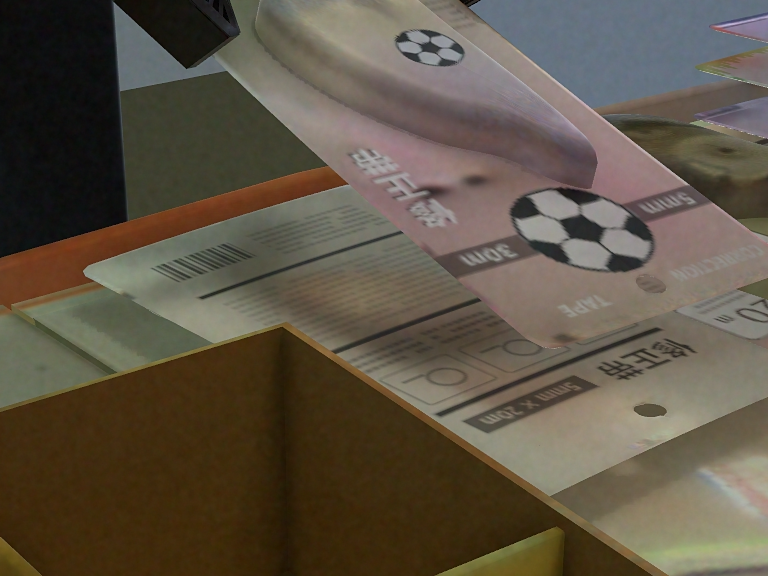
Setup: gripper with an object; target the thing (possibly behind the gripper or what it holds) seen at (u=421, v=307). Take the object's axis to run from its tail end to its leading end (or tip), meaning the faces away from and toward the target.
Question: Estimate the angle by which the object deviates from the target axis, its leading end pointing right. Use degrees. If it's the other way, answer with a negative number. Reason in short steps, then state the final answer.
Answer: Leading end at (445, 119)
10 mm back along its center line: (454, 84)
If it were straight, that would be at (446, 79)
The difference has a component of 7.8 px right
At about 4.18 px/mm, that's 7.8 / 4.18 = 1.9 mm
Its tail end leans asin(1.9 / 10) = 11° that way, so its leading end points left
Final answer: -11
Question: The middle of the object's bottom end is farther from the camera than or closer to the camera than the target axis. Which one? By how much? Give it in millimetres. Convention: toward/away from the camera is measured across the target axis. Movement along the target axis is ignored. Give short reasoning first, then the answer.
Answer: Leading end at (445, 119), target at (421, 307)
Gap along the axis ≈ 38.0 mm
Pushed straight on, it lands at (443, 264)
Its miss has a component of 43.3 px farther from the camera
Scale that way ≈ 1.56 px/mm
Offset = 43.3 / 1.56 = 27.8 mm
Final answer: farther, 27.8 mm
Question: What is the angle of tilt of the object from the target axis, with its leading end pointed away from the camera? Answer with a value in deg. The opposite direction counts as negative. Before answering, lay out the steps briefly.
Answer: If it were straight, the object would be seen about 74° from end-on
It's seen about 59° from end-on
Its tail end leans 74 - 59 = 15° closer to the camera, so its leading end points farther from the camera
Final answer: 15
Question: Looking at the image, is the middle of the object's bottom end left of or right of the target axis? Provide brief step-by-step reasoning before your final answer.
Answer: Leading end at (445, 119), target at (421, 307)
Gap along the axis ≈ 38.0 mm
Pushed straight on, it lands at (443, 264)
Its miss has a component of 20.7 px right
Scale that way ≈ 4.1 px/mm
Offset = 20.7 / 4.1 = 5.0 mm
Final answer: right
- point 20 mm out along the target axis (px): (422, 228)
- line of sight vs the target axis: 67°
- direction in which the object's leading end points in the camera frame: [-0.18, 0.77, 0.61]
